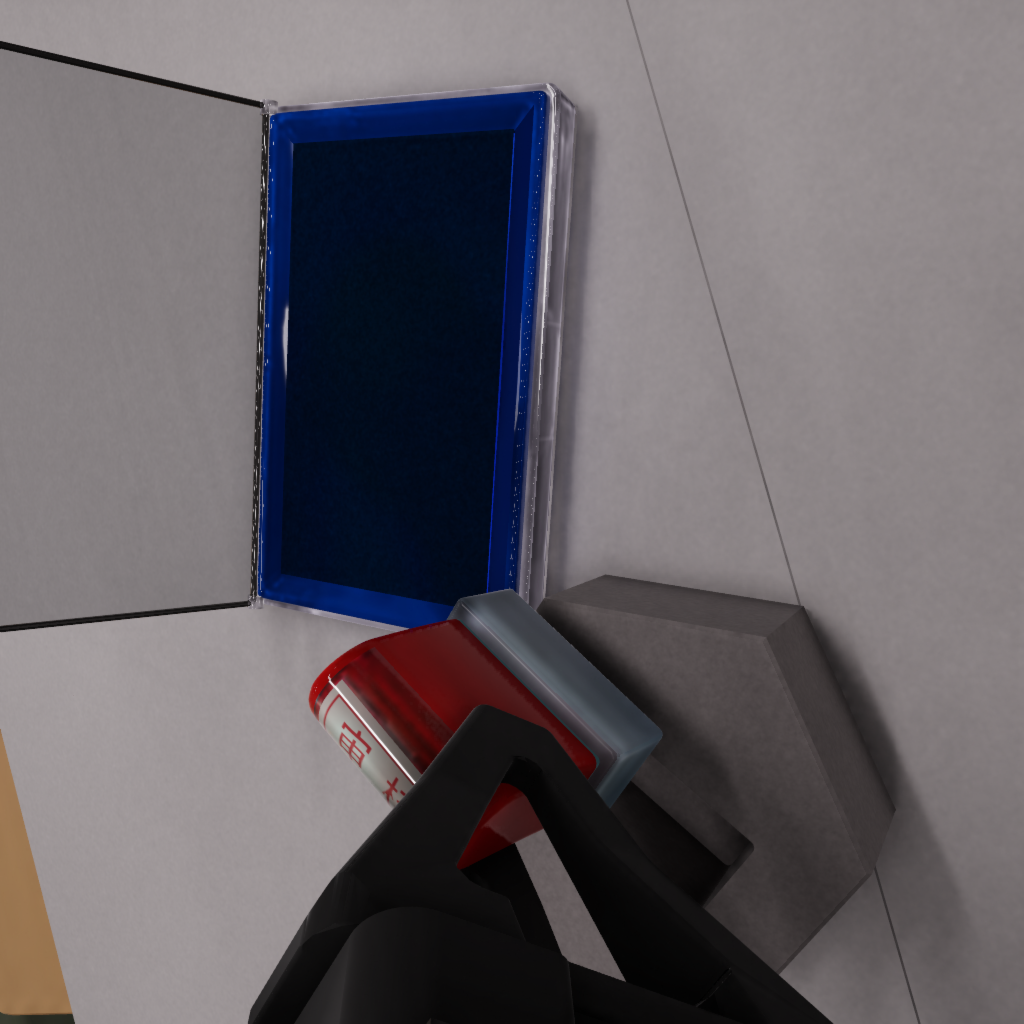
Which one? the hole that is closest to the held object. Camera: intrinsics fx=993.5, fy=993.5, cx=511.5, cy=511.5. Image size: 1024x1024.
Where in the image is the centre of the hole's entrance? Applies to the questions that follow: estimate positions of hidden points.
(632, 809)
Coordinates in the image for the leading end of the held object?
(556, 698)
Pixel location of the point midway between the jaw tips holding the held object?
(489, 769)
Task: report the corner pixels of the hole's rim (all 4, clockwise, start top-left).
(580, 693), (757, 847), (685, 930), (521, 776)
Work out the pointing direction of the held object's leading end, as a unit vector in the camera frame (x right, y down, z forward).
[0.58, -0.05, 0.82]
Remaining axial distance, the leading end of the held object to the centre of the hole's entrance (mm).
12 mm
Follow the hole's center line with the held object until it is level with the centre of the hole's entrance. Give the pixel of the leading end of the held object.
(579, 683)
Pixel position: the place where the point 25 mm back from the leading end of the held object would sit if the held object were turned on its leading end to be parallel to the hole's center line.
(497, 732)
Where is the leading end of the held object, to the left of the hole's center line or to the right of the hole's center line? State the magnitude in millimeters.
Left, 13 mm
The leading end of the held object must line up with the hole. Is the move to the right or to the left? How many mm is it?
Right, 13 mm
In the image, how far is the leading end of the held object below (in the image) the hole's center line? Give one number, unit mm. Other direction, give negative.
-26
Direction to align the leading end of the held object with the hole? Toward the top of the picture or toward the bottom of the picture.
Down
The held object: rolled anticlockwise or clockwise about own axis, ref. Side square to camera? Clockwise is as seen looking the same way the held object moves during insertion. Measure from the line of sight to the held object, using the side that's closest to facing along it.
Anticlockwise
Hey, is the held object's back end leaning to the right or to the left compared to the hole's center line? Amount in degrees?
Left, 7°
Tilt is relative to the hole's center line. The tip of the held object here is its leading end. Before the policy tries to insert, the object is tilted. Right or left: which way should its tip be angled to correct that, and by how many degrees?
Left, 7 degrees
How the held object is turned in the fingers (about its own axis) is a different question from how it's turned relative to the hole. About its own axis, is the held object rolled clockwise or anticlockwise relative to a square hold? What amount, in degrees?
0°
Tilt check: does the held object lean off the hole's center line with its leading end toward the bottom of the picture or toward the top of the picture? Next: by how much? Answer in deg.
Down, 2°
